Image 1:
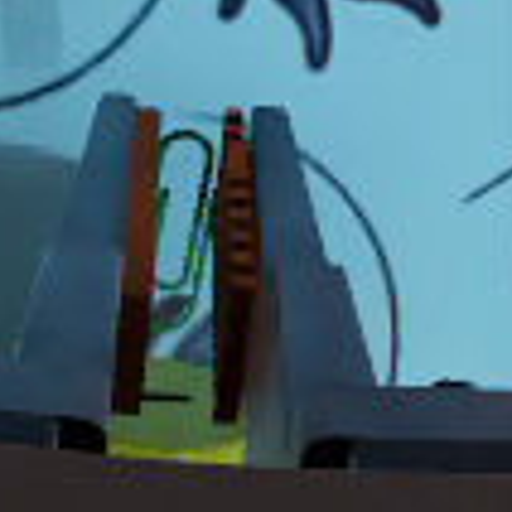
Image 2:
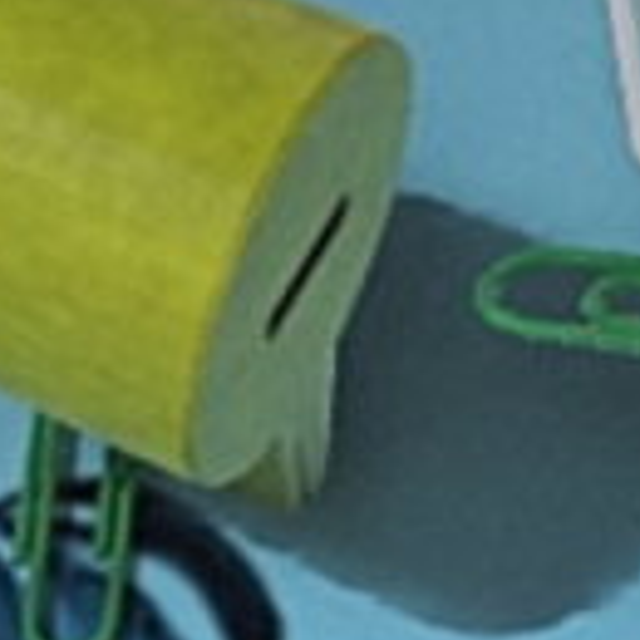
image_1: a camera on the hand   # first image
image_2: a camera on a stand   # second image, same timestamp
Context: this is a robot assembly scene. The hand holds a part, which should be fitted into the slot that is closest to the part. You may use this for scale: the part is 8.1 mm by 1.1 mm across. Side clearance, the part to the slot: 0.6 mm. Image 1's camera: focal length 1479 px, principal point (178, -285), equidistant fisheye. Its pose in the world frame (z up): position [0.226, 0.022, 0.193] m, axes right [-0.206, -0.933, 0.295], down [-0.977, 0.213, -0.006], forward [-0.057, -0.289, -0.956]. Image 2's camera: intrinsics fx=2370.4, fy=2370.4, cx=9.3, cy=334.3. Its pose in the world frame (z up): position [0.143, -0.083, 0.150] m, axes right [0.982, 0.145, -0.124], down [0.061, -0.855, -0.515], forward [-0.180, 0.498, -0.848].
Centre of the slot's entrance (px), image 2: (308, 266)

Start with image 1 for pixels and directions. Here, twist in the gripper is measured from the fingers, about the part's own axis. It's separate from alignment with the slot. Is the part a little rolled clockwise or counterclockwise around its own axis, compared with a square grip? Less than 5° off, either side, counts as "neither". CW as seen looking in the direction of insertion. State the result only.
neither

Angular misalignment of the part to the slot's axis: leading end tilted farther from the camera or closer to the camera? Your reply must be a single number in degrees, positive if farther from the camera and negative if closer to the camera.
18

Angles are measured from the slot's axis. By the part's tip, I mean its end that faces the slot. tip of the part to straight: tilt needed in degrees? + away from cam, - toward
-18°
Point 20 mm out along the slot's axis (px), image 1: (178, 250)
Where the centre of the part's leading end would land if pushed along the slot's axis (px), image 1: (143, 405)
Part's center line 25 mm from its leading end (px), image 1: (189, 163)
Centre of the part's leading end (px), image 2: (478, 282)

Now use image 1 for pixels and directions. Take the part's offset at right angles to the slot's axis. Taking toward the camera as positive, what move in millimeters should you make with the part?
-3 mm

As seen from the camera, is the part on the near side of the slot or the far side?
near

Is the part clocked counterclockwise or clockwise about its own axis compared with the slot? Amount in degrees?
Clockwise, 17°

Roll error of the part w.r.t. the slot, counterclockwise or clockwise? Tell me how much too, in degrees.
Clockwise, 17°
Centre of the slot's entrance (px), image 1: (151, 397)
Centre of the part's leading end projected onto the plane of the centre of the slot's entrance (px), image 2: (321, 218)
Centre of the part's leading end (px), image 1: (156, 331)
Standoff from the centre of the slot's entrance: 10 mm
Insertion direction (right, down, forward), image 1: [-0.16, 0.98, -0.06]
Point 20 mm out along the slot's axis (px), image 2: (624, 396)
